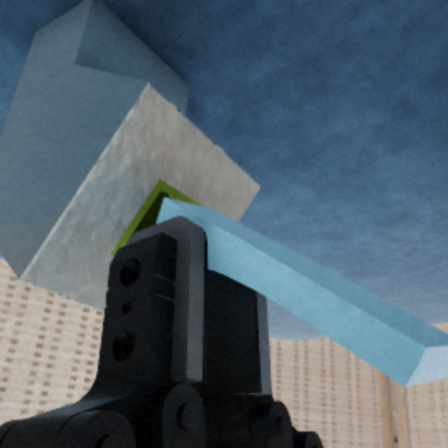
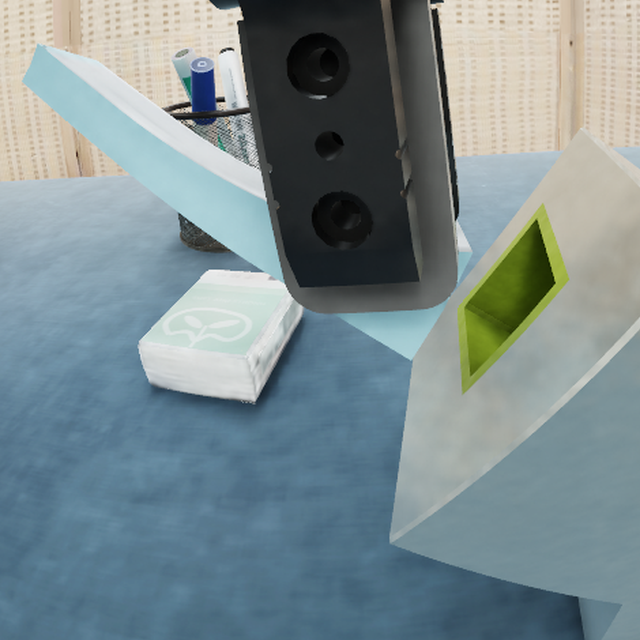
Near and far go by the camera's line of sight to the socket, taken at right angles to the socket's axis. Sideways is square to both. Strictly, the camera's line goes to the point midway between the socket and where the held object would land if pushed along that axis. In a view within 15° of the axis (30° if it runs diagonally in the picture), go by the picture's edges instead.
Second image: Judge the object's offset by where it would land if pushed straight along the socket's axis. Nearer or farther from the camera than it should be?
nearer

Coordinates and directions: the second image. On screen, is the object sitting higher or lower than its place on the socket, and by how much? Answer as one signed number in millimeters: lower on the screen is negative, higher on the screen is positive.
-5.0 mm

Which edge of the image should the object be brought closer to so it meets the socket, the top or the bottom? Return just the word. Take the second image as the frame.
top
